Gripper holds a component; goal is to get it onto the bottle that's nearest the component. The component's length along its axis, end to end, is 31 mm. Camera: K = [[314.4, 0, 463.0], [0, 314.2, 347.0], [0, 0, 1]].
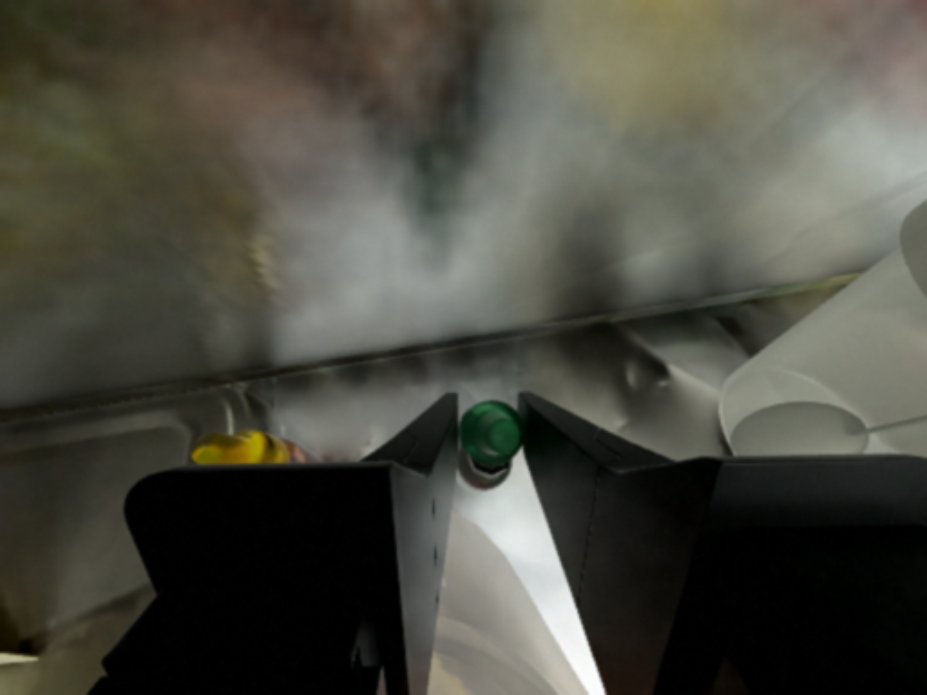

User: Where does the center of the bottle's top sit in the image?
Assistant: [490, 451]
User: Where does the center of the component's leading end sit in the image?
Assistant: [487, 430]
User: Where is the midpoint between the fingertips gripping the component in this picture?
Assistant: [484, 407]
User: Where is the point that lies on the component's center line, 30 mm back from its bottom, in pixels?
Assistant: [497, 434]
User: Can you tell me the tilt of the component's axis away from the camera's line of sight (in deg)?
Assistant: 5°
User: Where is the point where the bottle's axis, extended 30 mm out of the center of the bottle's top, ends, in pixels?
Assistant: [500, 431]
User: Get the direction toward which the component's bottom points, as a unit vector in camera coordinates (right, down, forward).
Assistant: [-0.01, 0.22, 0.97]
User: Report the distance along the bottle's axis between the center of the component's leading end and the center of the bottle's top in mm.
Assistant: Hard to tell from nearly end-on: probably 0 to 11 mm. A side view would settle it.
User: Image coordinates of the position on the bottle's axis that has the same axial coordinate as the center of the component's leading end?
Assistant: [491, 447]
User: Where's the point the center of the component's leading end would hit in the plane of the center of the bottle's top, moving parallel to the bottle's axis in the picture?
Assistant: [486, 434]
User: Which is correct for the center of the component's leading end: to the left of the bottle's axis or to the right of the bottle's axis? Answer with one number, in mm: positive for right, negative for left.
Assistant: -1
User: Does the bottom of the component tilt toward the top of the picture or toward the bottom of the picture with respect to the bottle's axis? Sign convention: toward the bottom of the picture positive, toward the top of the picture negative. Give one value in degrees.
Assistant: -15
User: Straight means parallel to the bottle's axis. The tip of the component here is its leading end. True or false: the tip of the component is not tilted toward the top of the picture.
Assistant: False
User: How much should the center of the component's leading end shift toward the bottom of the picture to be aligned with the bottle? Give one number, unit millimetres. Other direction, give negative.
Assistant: 6
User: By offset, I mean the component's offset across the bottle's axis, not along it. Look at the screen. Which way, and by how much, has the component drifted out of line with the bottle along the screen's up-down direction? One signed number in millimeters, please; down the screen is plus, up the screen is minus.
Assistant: -6 mm
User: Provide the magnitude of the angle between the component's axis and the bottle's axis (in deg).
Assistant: 15°
